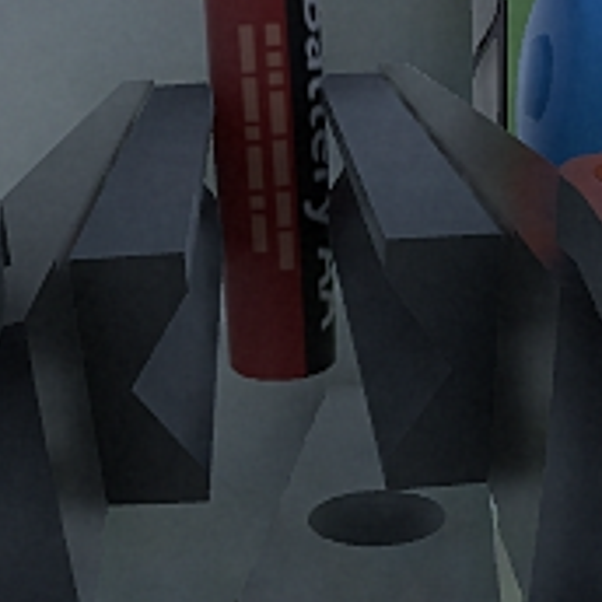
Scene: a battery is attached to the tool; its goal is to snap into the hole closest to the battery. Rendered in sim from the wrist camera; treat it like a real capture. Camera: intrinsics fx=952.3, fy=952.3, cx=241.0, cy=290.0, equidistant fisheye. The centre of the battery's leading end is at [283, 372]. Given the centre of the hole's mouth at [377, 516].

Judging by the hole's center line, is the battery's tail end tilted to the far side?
No

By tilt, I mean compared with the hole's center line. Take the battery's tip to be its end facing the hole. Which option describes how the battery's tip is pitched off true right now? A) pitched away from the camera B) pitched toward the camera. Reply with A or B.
A

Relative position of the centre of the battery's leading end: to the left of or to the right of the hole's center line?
Left

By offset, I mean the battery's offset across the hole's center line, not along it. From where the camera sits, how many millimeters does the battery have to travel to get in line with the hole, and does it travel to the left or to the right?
11.7 mm, to the right

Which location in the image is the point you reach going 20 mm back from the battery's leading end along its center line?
[274, 221]

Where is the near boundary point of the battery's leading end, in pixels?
[281, 391]

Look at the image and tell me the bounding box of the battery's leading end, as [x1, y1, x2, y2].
[231, 356, 335, 391]

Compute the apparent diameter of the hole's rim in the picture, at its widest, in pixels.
139 px

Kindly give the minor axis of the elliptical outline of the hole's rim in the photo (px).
56 px

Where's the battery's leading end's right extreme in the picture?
[335, 370]

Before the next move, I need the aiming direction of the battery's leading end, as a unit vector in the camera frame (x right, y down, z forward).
[0.07, 0.97, 0.25]

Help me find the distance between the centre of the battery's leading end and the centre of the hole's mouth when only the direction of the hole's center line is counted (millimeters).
20.9 mm

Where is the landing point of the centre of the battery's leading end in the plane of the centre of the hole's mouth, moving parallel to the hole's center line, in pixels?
[291, 520]

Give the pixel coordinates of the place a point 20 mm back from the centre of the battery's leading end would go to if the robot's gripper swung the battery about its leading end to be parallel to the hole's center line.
[275, 219]

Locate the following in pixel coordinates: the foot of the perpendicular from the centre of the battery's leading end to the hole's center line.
[373, 368]

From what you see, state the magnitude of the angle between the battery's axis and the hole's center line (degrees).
4°
